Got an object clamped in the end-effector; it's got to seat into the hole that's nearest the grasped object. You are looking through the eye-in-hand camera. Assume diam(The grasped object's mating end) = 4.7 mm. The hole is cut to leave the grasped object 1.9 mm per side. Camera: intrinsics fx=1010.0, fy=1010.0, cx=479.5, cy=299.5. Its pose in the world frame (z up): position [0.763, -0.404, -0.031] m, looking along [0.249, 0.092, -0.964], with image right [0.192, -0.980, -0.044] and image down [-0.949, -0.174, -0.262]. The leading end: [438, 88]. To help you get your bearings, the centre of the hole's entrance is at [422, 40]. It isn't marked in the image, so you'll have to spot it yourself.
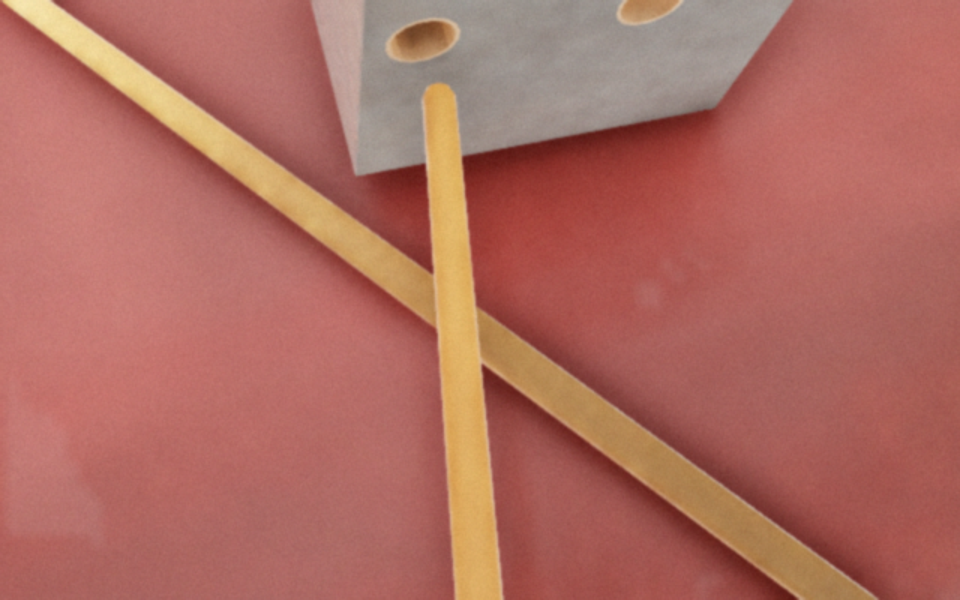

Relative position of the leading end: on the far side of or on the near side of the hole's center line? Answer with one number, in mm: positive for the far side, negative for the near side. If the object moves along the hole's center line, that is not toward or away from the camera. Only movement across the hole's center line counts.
+3.4

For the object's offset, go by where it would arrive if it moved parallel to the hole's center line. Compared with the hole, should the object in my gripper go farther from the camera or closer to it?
It should go closer to the camera.

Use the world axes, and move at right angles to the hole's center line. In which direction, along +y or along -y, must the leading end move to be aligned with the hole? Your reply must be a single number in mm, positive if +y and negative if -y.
+0.3

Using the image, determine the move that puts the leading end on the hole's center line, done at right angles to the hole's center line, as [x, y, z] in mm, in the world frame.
[-0.1, 0.3, 3.4]

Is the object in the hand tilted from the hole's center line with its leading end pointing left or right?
Right

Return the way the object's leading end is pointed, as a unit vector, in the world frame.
[0.96, 0.27, 0.00]

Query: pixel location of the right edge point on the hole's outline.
[456, 31]

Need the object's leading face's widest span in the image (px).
34 px

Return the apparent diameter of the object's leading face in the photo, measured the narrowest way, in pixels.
16 px

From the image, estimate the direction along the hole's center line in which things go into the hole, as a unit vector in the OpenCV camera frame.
[-0.26, -0.93, 0.26]

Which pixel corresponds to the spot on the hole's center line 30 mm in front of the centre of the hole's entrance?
[485, 258]

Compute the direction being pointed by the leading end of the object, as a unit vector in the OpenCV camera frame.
[-0.08, -0.96, 0.27]

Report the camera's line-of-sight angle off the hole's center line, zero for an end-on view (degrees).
60 degrees

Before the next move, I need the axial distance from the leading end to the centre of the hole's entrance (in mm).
5.3 mm

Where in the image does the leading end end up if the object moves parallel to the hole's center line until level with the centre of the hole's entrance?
[427, 53]

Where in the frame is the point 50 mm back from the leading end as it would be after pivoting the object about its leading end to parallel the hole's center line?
[547, 467]
